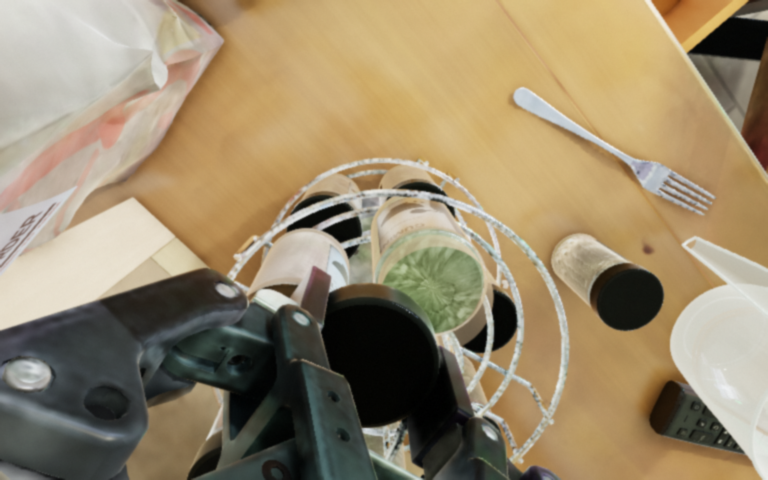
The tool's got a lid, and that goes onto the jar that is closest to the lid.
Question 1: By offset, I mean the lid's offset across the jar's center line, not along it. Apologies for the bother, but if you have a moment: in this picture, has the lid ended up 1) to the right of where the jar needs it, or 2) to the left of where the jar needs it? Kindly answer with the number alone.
2
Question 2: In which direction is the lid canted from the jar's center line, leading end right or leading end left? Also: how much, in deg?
1° right
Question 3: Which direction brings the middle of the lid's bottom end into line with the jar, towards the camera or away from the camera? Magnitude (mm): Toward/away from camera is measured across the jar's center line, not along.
7 mm towards
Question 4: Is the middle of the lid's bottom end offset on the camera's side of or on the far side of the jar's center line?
Far side
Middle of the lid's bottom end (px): (366, 346)
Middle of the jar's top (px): (431, 288)
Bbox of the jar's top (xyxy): [381, 239, 481, 334]
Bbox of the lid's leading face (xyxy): [297, 282, 435, 406]
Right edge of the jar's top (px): (482, 280)
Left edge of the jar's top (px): (381, 296)
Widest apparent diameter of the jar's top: 101 px
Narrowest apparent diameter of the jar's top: 93 px
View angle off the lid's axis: 29°
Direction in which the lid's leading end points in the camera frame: [-0.02, -0.29, 0.96]
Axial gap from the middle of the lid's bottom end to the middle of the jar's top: 22 mm
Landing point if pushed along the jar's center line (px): (366, 317)
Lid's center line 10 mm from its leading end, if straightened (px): (366, 362)
